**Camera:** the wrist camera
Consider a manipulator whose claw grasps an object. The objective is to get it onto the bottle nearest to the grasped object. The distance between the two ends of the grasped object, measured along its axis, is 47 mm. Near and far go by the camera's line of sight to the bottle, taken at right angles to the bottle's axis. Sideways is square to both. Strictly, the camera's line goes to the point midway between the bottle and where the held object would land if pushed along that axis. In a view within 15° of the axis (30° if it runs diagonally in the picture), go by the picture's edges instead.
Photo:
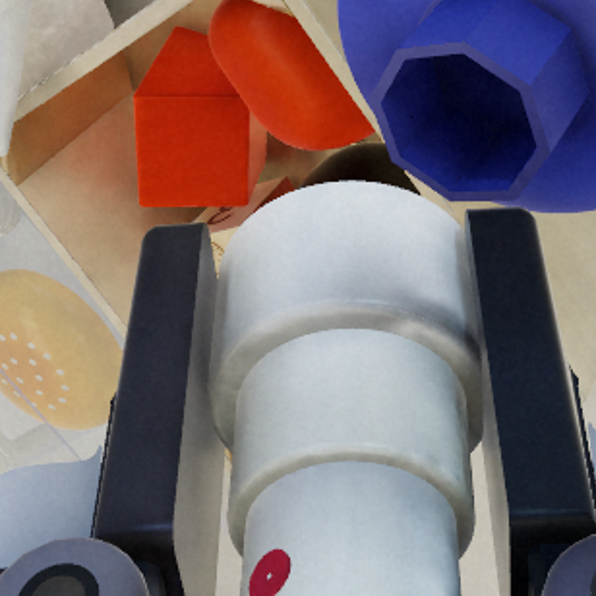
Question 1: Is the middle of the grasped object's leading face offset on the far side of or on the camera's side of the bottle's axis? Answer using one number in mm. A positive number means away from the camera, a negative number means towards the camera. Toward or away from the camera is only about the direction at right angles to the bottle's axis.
+6.5
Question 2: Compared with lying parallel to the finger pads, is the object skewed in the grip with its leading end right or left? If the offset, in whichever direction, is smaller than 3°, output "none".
none
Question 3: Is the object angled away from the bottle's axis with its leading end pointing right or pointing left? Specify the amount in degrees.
left, 25.2°
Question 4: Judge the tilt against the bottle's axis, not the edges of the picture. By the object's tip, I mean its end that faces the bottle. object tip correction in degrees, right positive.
25.2
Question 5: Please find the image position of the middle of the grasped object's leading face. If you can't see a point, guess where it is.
(349, 282)
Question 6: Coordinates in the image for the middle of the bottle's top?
(457, 126)
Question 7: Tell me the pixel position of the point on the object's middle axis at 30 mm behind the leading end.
(355, 522)
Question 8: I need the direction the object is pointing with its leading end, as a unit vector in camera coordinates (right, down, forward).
[0.02, -0.58, 0.82]
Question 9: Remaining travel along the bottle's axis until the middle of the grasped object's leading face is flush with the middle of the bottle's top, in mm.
23.4 mm
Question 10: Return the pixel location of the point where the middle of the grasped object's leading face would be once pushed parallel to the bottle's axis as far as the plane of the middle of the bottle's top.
(439, 166)
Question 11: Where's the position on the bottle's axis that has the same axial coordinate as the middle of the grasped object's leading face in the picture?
(366, 240)
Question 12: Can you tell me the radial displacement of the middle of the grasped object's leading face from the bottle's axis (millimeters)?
6.7 mm
